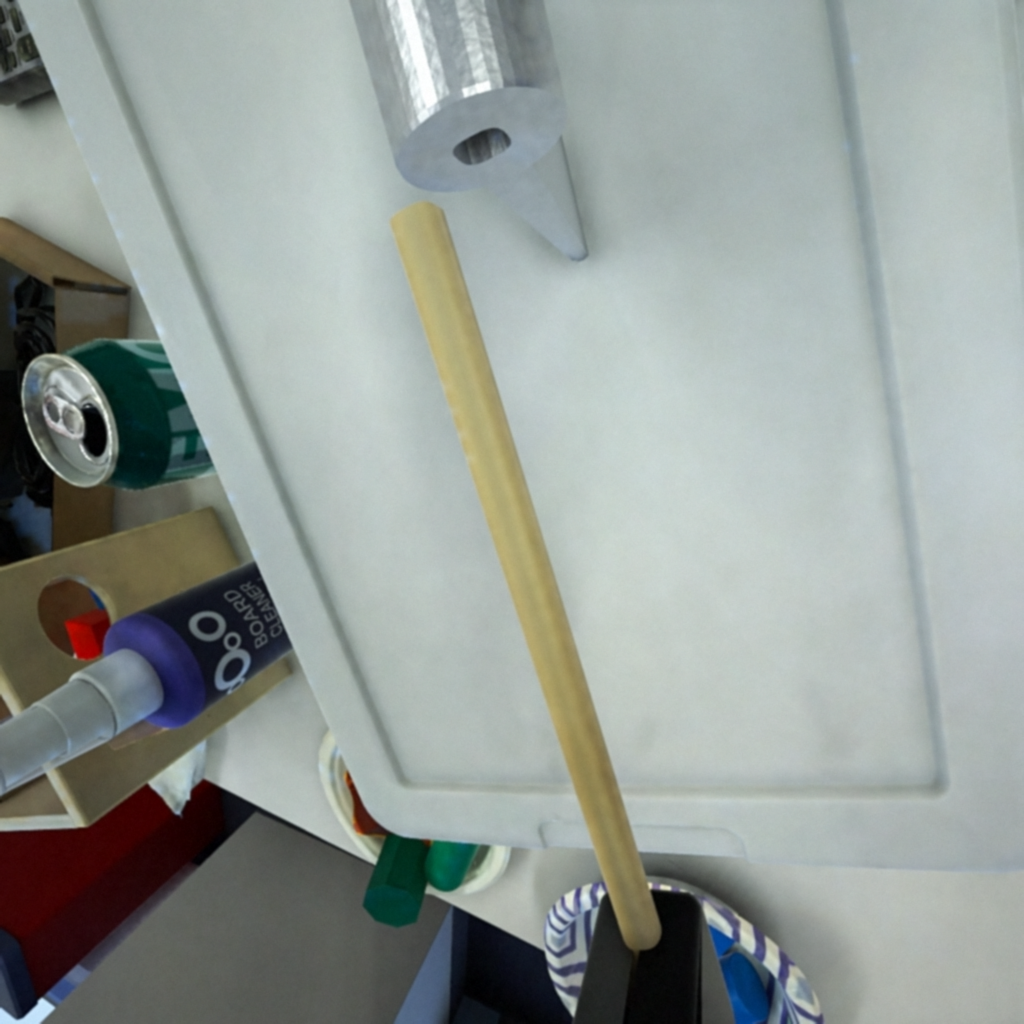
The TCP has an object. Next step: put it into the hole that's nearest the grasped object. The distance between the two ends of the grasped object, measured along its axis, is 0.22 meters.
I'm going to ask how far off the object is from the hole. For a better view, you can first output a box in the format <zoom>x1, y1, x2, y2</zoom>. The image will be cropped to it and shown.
<zoom>180, 30, 590, 440</zoom>
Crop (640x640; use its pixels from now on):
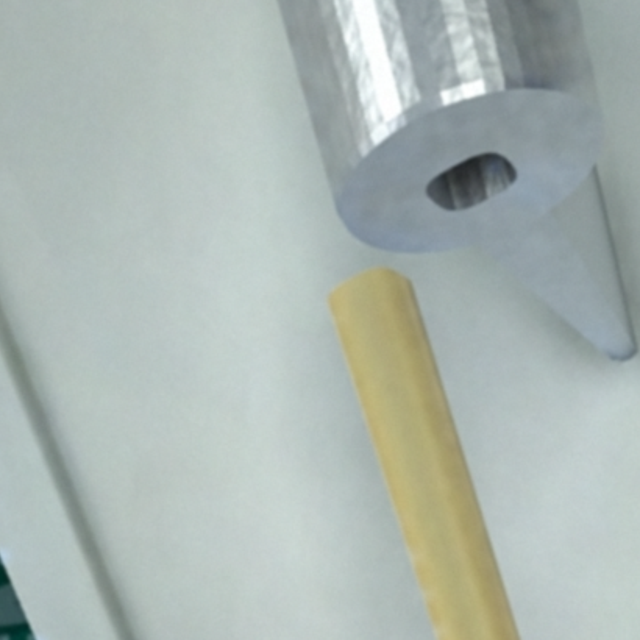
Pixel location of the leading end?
[368, 288]
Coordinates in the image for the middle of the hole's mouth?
[471, 183]
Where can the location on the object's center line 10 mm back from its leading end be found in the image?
[416, 440]
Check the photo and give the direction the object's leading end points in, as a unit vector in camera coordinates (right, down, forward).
[-0.30, -0.94, -0.15]
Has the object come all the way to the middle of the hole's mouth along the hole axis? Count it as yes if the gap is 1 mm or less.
No
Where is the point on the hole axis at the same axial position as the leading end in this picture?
[495, 276]
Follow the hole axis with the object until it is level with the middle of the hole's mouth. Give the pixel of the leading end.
[340, 189]
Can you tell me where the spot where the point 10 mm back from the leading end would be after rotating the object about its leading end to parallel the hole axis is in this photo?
[411, 442]
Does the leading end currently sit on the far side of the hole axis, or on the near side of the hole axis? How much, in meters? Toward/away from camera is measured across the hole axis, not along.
0.0041 m to the near side
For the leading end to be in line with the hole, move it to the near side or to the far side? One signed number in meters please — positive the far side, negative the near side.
0.0041
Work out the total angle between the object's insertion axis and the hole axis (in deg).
3
